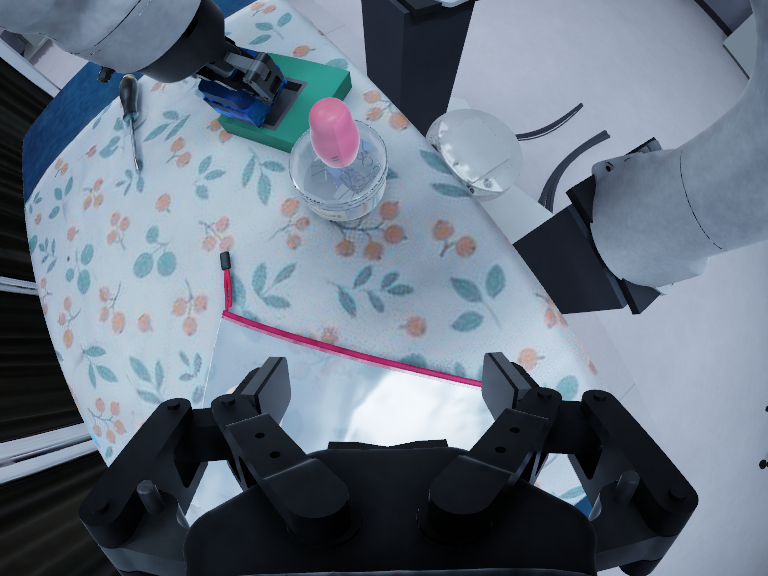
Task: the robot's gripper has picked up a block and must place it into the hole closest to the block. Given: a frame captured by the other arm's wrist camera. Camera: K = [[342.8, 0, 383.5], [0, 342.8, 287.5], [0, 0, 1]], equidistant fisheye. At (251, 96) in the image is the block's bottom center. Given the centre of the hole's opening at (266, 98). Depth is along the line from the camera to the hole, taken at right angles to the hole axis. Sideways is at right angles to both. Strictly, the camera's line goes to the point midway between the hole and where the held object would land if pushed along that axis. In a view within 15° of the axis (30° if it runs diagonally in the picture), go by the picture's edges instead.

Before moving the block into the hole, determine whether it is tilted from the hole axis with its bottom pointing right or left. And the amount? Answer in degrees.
5 degrees right
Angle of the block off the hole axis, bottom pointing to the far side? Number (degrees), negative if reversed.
10
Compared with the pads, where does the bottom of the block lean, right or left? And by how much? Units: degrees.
0 degrees
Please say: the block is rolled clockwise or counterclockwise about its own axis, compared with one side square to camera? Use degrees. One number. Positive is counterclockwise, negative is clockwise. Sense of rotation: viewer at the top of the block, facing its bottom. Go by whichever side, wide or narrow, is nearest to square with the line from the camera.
26
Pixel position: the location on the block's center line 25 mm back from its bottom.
(243, 87)
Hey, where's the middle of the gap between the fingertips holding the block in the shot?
(246, 87)
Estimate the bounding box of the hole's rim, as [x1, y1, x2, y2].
[231, 74, 302, 126]
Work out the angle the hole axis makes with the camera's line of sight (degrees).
43
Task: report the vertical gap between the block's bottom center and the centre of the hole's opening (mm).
14
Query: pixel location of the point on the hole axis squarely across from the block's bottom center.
(262, 91)
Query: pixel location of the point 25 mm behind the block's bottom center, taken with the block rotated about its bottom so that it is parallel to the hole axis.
(244, 83)
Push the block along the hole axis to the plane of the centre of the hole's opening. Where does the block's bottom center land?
(255, 103)
